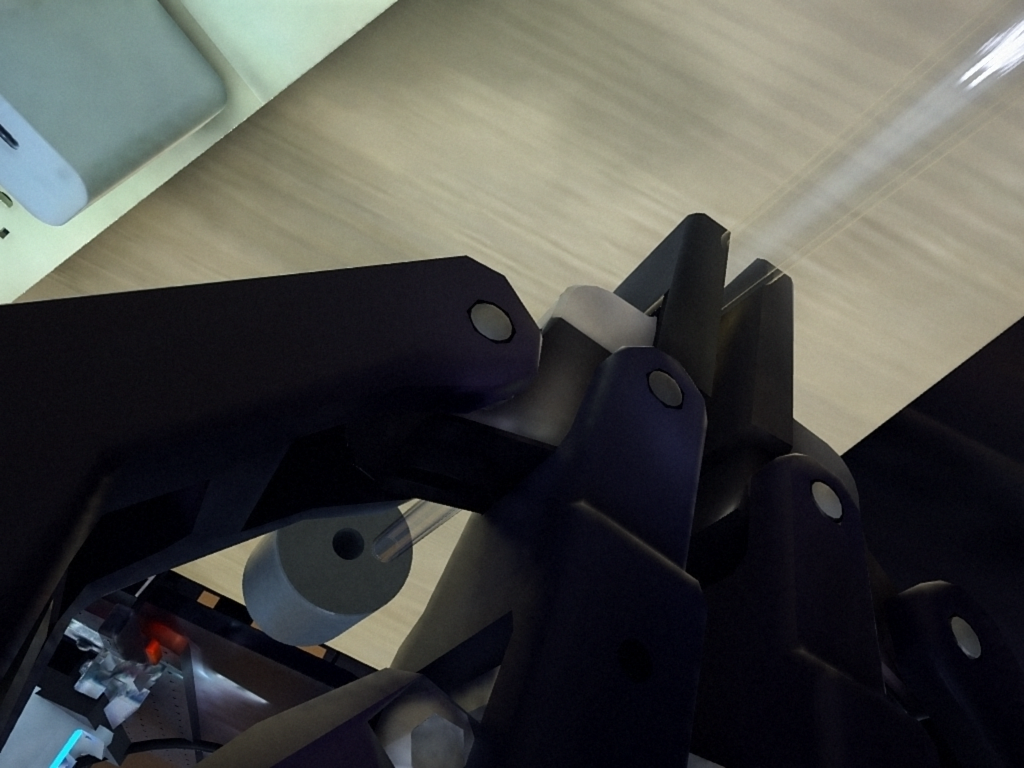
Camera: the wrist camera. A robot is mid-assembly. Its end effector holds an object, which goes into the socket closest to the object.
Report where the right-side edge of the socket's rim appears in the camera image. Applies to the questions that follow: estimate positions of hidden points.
(364, 546)
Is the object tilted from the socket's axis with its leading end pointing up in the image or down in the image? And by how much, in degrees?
Up, 5 deg
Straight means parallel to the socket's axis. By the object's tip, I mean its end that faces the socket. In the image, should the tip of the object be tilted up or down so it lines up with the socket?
down
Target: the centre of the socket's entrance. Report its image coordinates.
(348, 543)
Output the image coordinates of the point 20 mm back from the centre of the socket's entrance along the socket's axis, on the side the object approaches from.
(370, 523)
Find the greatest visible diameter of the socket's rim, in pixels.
33 px
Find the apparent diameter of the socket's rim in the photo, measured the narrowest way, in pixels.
31 px
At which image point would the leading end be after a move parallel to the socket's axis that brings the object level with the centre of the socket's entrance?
(382, 550)
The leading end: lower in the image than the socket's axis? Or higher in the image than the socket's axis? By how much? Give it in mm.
Lower, 0.1 mm
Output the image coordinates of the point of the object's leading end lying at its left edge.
(371, 545)
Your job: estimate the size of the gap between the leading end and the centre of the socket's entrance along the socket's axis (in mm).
2.4 mm
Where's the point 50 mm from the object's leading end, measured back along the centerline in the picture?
(439, 504)
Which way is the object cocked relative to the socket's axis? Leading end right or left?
Right
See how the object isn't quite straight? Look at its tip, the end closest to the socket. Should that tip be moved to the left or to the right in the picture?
Left
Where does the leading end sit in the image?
(385, 548)
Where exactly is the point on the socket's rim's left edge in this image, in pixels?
(332, 540)
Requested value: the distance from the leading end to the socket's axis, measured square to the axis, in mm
11.8 mm
